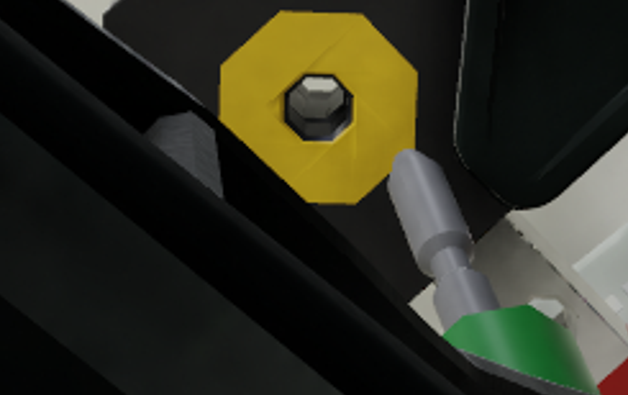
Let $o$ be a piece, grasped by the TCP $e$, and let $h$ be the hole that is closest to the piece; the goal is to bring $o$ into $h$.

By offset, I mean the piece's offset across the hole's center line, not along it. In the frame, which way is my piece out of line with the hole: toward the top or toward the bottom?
bottom
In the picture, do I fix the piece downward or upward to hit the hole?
Fix it upward in the picture.
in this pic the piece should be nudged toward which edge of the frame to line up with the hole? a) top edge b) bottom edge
a
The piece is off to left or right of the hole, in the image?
Right
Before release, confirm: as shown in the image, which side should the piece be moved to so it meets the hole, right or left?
Left
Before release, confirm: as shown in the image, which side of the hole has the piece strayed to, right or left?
Right
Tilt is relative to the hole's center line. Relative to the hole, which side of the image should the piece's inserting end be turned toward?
Right
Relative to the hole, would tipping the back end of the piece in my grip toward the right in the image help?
No
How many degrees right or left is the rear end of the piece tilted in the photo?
12° right.
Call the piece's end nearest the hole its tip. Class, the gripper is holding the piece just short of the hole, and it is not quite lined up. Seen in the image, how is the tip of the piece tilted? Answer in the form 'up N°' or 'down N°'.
up 24°
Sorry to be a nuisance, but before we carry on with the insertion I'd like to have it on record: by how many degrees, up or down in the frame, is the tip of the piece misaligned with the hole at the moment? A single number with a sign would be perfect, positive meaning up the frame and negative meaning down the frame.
+24°
